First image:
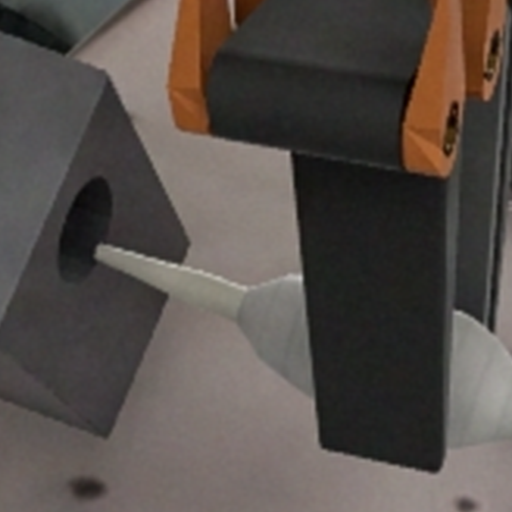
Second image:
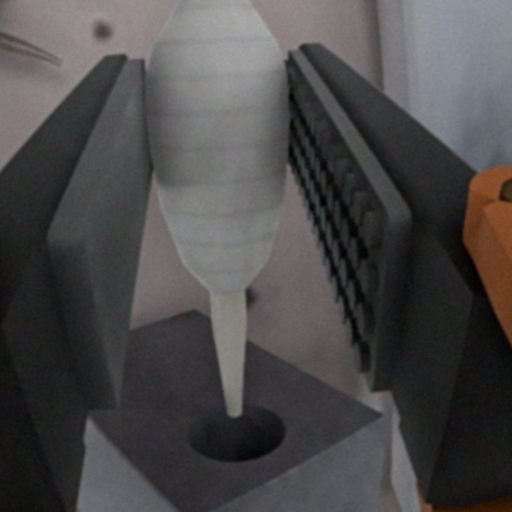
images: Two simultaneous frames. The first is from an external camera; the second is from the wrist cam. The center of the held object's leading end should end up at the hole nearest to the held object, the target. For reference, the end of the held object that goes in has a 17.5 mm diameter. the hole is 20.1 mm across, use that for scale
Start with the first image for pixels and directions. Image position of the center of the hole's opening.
x=85, y=232
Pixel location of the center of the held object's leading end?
x=98, y=251
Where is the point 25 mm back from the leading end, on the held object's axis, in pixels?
x=228, y=300
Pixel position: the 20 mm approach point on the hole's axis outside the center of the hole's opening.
x=190, y=272
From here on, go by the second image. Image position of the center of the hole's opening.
x=236, y=431
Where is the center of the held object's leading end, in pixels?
x=234, y=413
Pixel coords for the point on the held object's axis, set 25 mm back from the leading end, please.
x=228, y=302
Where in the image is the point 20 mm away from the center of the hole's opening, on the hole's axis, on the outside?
x=231, y=345
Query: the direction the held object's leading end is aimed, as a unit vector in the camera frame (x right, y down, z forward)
[0.04, 0.97, 0.25]
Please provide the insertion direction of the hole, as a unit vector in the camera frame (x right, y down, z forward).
[0.04, 0.97, 0.26]
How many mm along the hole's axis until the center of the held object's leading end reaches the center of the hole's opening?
2 mm
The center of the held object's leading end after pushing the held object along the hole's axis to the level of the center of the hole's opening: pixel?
x=235, y=422
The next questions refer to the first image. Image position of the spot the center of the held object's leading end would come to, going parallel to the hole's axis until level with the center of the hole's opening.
x=86, y=246
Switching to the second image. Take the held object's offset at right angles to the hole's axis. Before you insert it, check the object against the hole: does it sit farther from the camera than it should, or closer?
Farther
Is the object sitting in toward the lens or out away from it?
out
